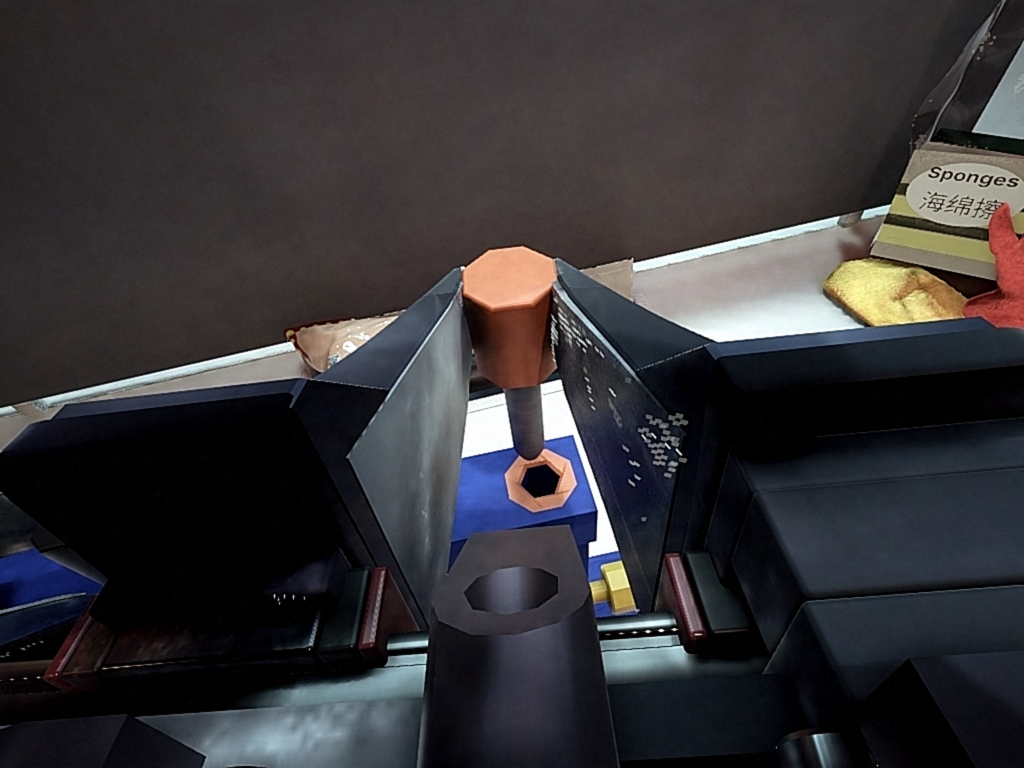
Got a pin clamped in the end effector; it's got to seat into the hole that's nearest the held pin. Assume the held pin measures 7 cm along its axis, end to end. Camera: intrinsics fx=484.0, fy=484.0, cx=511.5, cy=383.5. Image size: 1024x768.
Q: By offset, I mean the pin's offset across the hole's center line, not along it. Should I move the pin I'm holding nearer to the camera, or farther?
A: I should move it nearer.
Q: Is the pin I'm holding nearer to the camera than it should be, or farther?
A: It's farther than it should be.
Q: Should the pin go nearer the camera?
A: Yes
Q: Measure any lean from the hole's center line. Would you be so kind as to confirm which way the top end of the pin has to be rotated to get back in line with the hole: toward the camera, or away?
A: Away
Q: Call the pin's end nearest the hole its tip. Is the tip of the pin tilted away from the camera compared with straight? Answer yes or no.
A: yes
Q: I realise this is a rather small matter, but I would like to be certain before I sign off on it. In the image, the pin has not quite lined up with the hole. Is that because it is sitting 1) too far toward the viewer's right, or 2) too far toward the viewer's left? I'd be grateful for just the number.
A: 2
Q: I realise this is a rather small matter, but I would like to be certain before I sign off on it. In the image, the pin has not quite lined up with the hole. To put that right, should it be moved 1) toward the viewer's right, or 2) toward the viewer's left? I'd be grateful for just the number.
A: 1
